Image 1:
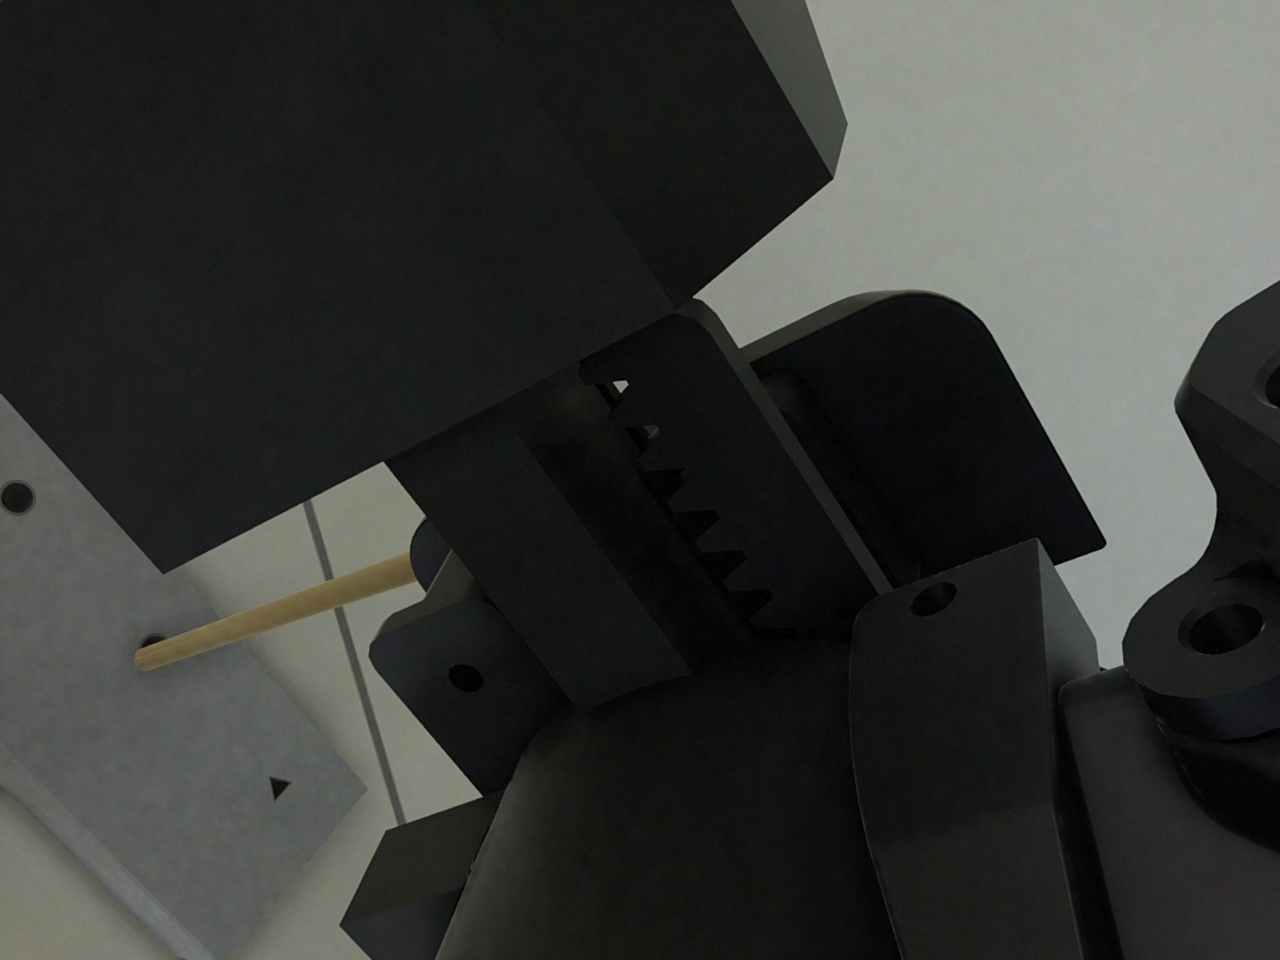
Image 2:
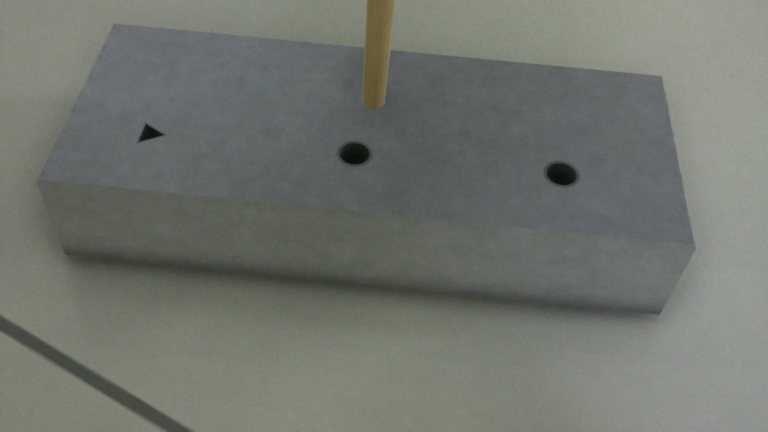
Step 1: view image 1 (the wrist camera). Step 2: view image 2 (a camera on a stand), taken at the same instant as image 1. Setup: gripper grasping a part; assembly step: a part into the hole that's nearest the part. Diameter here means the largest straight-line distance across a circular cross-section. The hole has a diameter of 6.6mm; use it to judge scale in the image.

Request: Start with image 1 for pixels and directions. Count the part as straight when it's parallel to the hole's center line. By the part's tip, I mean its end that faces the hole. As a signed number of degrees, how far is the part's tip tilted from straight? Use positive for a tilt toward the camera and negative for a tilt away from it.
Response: +8.1°
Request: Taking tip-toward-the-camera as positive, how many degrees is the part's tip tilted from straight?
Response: 8.1 degrees
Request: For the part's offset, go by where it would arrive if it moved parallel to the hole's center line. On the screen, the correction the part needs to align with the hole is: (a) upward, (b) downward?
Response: (a) upward
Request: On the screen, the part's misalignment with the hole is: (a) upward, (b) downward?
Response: (b) downward
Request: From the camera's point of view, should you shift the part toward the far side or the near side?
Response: The far side
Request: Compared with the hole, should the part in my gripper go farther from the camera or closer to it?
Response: It should go farther from the camera.
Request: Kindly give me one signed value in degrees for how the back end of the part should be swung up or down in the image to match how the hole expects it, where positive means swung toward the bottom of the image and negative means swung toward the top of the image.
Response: +8.9°
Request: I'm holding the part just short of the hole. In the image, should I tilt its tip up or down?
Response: Up
